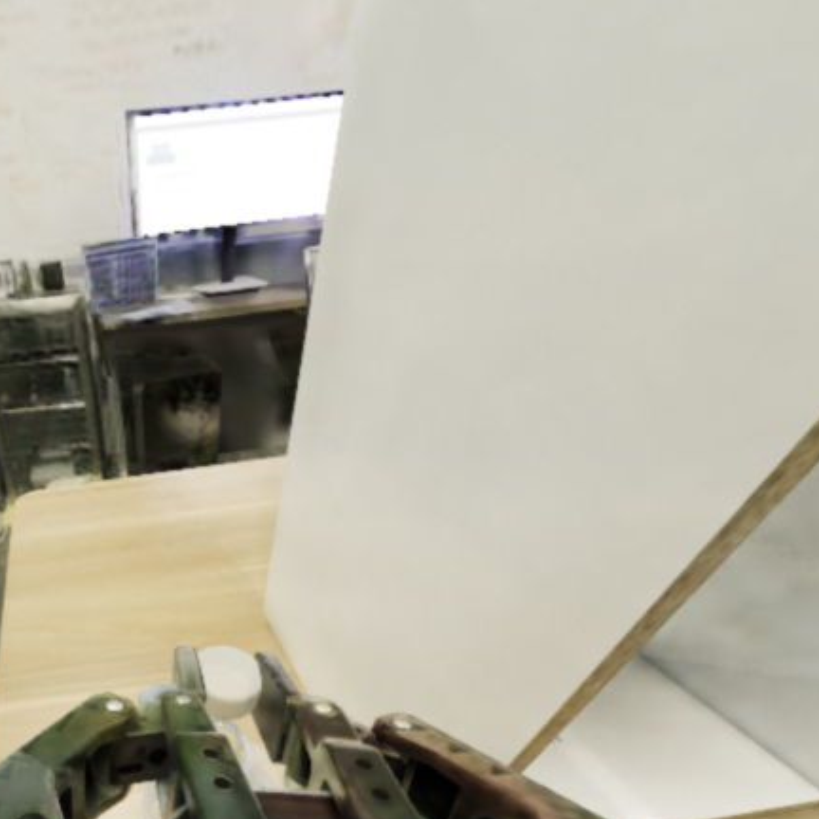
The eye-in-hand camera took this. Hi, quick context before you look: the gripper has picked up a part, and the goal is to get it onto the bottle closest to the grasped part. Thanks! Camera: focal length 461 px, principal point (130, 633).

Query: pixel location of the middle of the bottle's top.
(218, 733)
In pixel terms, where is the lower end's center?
(222, 690)
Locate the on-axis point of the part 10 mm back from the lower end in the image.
(227, 672)
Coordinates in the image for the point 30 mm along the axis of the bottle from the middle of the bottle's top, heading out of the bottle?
(222, 683)
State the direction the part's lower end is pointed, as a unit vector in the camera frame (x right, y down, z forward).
[-0.04, 0.71, 0.70]
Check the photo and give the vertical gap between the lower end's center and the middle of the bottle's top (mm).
25 mm
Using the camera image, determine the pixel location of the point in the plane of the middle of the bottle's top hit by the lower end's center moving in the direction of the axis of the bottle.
(218, 731)
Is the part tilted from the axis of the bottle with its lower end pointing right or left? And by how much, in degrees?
left, 6°
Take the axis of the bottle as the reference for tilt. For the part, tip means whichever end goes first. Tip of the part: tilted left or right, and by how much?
Left by 6°
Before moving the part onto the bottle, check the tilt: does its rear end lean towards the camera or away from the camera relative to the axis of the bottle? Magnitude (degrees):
0°
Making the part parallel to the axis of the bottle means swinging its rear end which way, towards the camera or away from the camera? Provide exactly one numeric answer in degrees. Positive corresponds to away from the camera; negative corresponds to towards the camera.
0
